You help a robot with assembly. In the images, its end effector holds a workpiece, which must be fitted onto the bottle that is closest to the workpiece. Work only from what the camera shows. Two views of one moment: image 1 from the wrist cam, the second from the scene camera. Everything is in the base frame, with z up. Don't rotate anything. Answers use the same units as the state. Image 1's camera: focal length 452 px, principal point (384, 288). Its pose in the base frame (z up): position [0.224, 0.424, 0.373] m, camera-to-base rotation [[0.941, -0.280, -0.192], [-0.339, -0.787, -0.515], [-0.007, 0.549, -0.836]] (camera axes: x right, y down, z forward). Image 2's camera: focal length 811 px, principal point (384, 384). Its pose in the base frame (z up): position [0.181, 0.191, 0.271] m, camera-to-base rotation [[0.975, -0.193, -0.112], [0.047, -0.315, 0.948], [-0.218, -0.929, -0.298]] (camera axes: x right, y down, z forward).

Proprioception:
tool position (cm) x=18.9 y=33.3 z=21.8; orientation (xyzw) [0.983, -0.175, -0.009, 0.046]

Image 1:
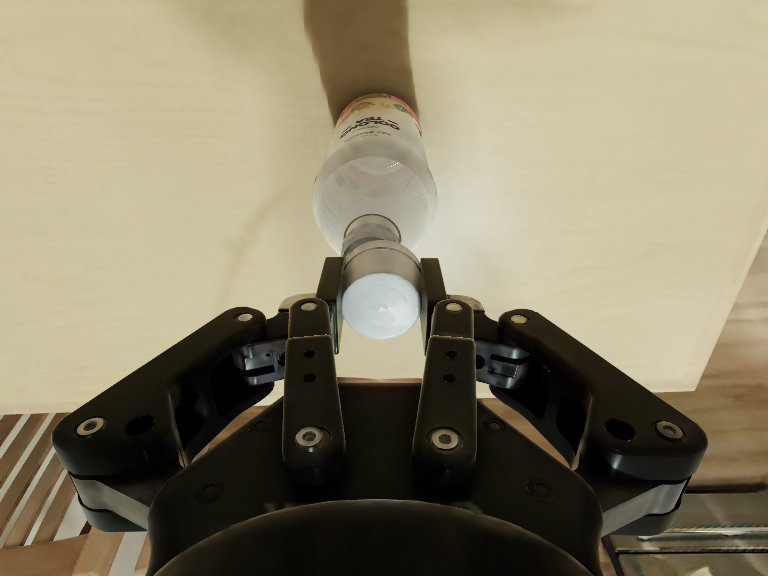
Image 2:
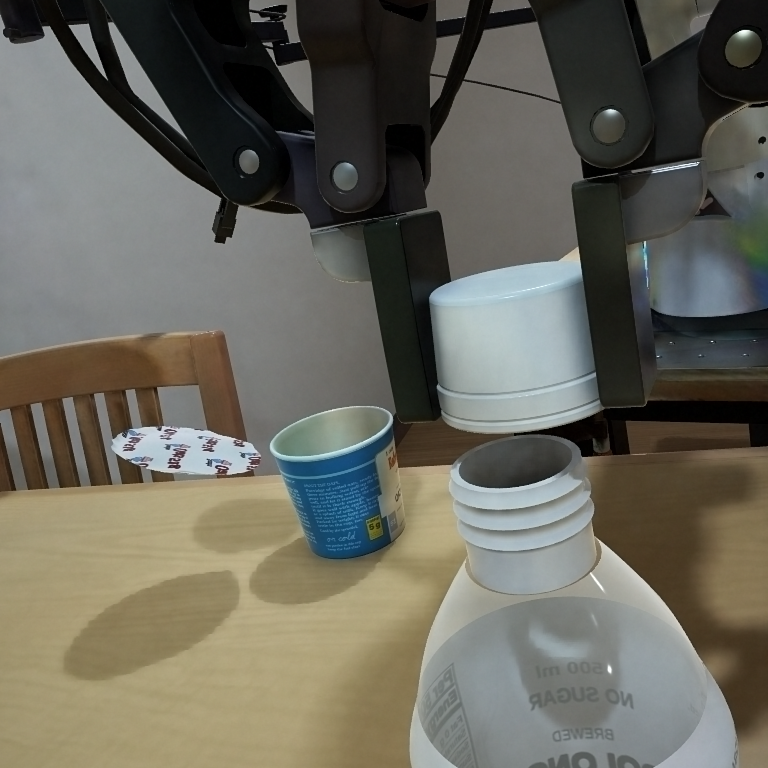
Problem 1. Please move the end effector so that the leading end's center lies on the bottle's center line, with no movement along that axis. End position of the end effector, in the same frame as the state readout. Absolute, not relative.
x=18.4 y=33.4 z=21.8
